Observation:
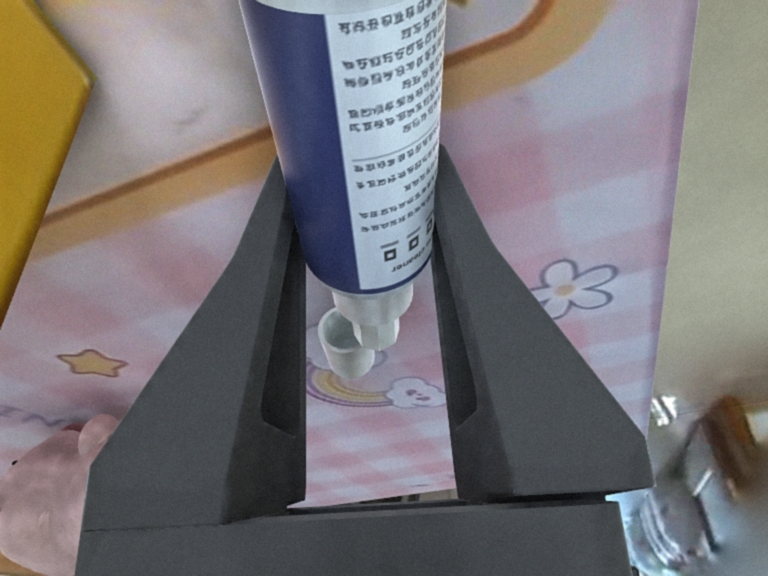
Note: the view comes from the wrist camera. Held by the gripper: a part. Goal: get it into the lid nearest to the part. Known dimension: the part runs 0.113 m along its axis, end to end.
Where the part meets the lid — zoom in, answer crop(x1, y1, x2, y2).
crop(270, 210, 490, 430)
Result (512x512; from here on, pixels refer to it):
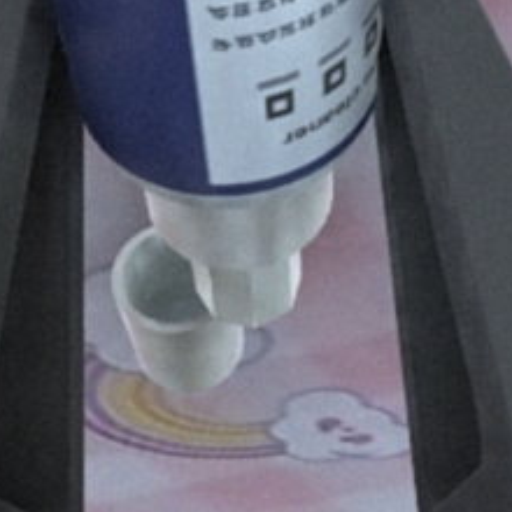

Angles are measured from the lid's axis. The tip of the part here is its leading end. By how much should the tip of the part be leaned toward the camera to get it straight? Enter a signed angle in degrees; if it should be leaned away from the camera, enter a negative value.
-2°

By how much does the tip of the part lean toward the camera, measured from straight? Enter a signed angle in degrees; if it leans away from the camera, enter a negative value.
2°

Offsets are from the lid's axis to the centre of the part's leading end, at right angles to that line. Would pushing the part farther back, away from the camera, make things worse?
No

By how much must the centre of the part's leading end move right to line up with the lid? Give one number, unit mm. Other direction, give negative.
-9.7

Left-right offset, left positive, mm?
-9.7 mm
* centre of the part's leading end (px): (248,282)
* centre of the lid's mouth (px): (175,275)
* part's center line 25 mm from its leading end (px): (237,172)
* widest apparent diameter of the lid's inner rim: 108 px
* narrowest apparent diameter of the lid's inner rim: 93 px
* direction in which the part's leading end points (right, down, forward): [0.04, 0.58, 0.82]
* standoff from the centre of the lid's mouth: 10.7 mm
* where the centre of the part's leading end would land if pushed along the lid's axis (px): (252,320)
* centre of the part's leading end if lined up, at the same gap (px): (167,236)
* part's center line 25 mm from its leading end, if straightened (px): (236,177)
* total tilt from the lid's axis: 2 degrees
